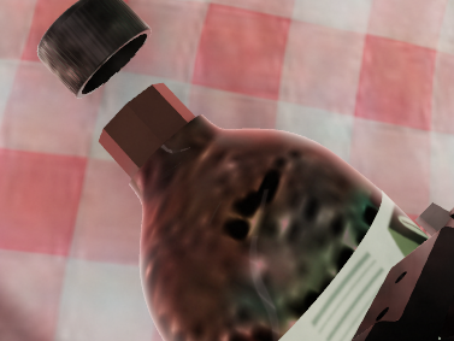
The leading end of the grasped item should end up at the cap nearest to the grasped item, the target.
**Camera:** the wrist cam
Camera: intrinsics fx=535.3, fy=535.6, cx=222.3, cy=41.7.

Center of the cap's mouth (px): [115, 64]
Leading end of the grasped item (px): [131, 111]
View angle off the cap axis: 79.9 degrees
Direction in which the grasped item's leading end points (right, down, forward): [-0.70, -0.69, 0.18]
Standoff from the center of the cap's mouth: 13 mm
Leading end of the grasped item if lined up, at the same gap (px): [147, 97]
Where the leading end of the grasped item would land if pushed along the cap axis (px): [97, 76]

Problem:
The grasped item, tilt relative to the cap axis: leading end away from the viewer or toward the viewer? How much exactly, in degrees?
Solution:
Away, 6.4 degrees

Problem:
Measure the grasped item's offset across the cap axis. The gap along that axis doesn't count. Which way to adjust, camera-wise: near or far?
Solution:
Far.
